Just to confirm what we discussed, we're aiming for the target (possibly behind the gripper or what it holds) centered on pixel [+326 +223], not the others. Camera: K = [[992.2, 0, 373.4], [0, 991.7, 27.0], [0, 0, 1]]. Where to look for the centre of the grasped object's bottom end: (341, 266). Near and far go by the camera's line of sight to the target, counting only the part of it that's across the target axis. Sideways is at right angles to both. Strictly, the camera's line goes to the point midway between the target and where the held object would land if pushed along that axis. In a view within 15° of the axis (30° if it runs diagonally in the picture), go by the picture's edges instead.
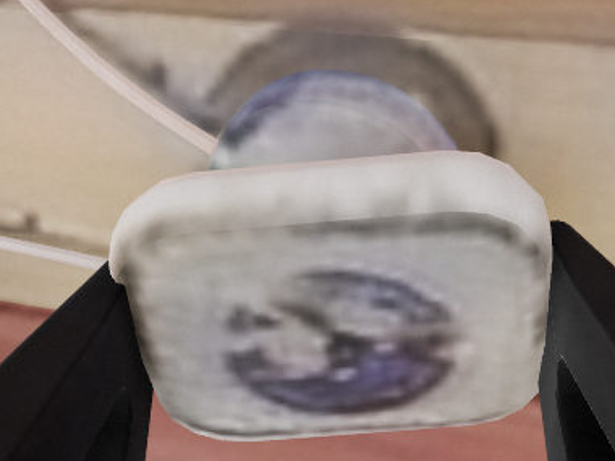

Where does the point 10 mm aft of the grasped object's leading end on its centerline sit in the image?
(340, 340)
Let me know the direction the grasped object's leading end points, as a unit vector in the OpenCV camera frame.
[-0.02, -0.60, 0.80]
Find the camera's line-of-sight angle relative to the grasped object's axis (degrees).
50.3
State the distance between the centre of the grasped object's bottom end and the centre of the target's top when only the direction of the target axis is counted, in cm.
1.29
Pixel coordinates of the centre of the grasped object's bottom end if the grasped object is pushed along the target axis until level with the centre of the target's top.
(367, 203)
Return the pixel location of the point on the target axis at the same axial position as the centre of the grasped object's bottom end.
(295, 286)
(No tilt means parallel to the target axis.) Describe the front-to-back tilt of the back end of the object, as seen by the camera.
Leaning away from the camera
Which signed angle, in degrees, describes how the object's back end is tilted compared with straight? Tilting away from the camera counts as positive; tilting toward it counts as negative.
+7.3°
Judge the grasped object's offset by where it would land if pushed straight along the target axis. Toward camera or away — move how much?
5.6 mm away from the camera.
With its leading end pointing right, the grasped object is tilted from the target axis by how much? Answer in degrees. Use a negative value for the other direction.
-17.9
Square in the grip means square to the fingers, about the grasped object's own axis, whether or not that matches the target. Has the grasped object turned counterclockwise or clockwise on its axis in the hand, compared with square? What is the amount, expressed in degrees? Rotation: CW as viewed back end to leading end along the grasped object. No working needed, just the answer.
6.2° counterclockwise
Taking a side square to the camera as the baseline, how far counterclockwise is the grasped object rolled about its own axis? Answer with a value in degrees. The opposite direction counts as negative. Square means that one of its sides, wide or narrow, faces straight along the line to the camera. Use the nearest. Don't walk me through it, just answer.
7.5
